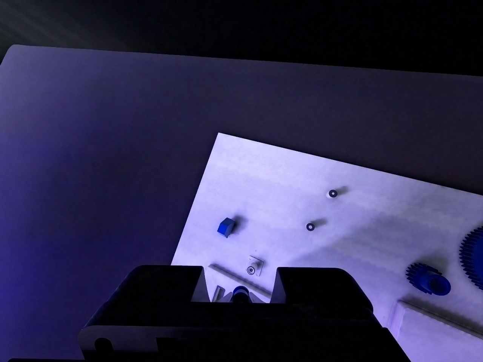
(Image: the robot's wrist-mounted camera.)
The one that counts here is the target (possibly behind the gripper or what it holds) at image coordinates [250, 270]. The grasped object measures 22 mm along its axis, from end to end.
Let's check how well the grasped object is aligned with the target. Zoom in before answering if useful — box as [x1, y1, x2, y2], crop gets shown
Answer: [200, 230, 300, 330]
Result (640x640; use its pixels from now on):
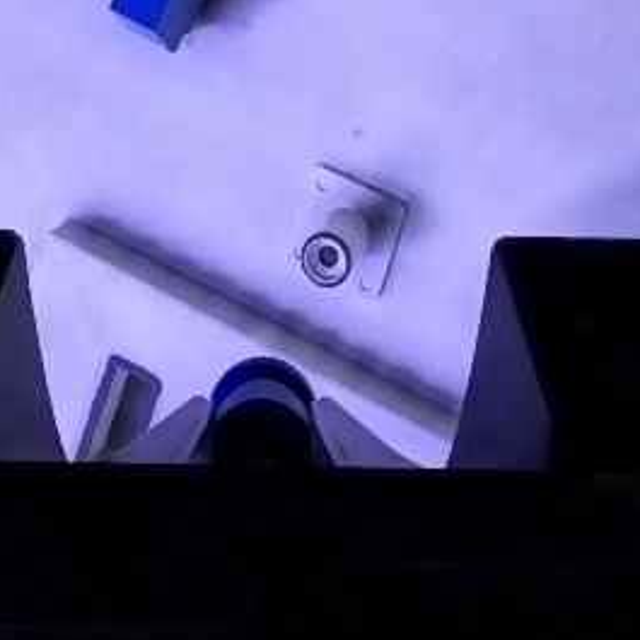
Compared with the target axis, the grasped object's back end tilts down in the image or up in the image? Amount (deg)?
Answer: up, 4 deg
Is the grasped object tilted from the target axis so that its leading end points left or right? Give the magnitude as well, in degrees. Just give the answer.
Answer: left, 16 deg
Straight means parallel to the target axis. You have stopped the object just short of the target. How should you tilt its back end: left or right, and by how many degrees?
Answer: Left, 16°
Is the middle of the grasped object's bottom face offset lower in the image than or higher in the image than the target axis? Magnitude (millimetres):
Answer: lower, 8.1 mm
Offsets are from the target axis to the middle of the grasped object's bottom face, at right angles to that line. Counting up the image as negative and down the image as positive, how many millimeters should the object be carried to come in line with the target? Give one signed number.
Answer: -8.1 mm
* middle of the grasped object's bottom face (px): (263, 416)
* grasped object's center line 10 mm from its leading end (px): (263, 448)
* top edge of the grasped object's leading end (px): (263, 354)
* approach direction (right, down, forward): [0.28, 0.16, 0.95]
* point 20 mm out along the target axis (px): (293, 304)
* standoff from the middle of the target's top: 37.0 mm
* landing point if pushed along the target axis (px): (327, 314)
